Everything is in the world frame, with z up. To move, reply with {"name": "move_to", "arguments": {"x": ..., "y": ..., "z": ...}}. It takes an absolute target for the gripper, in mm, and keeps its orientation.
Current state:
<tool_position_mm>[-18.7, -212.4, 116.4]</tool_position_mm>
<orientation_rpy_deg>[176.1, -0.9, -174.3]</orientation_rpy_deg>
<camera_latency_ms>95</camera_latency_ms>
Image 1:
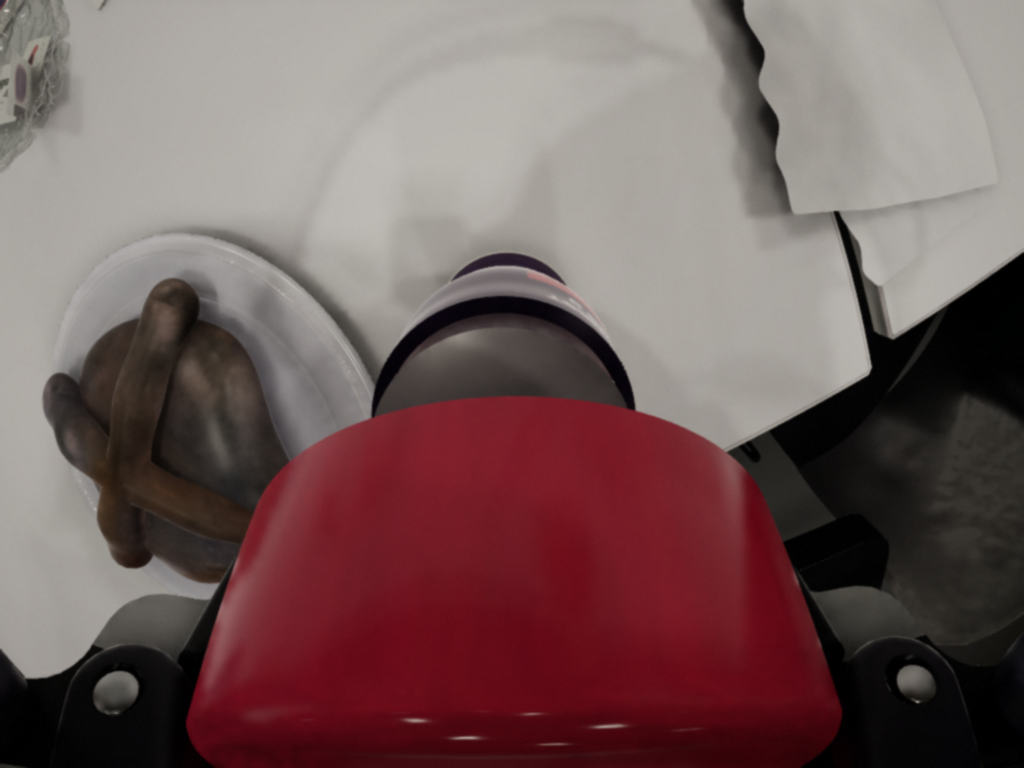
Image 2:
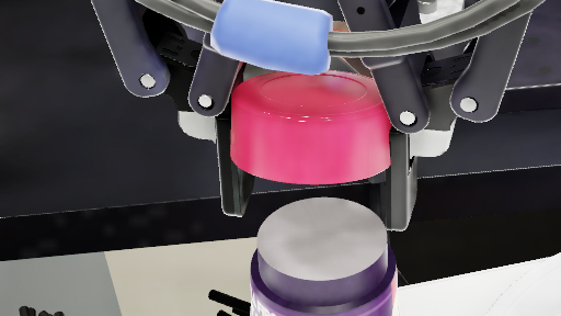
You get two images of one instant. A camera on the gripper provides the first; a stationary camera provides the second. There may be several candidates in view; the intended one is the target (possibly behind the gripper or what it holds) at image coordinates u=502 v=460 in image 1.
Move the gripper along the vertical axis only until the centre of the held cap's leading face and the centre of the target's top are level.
{"name": "move_to", "arguments": {"x": -18.7, "y": -212.4, "z": 82.5}}
